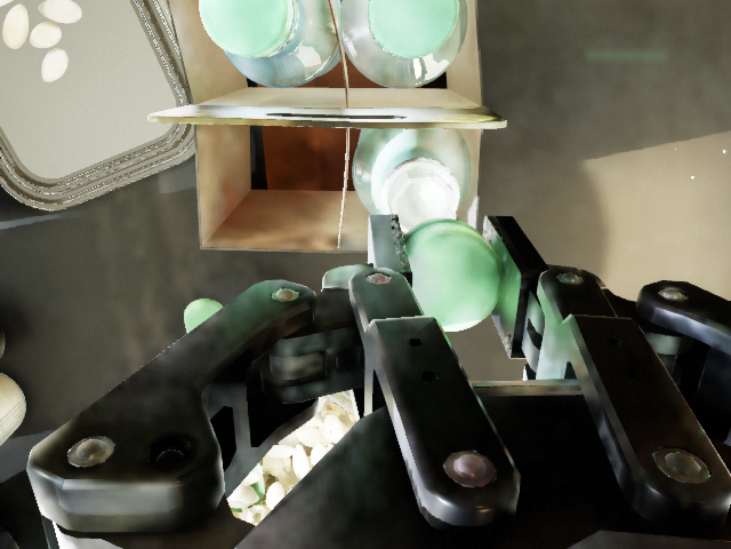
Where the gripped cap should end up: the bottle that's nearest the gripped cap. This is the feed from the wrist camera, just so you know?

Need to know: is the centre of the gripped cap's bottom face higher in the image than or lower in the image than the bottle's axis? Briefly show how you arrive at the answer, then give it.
Leading end at (439, 263), bottle at (423, 208)
Gap along the axis ≈ 31.7 mm
Pushed straight on, it lands at (429, 232)
Its miss has a component of 23.2 px toward the bottom of the picture
Scale that way ≈ 3.14 px/mm
Offset = 23.2 / 3.14 = 7.4 mm
So: Lower
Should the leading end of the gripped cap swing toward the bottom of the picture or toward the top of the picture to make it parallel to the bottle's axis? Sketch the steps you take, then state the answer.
Leading end at (439, 263)
10 mm back along its center line: (446, 273)
If it were straight, that would be at (443, 275)
The difference has a component of 1.9 px toward the top of the picture
At about 3.78 px/mm, that's 1.9 / 3.78 = 0.5 mm
Its tail end leans asin(0.5 / 10) = 3° that way, so its leading end points toward the bottom of the picture
So: Up
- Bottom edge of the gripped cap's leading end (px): (438, 307)
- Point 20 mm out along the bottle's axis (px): (429, 225)
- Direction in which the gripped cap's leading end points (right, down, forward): [-0.05, -0.28, 0.96]
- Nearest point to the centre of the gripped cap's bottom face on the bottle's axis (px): (432, 236)
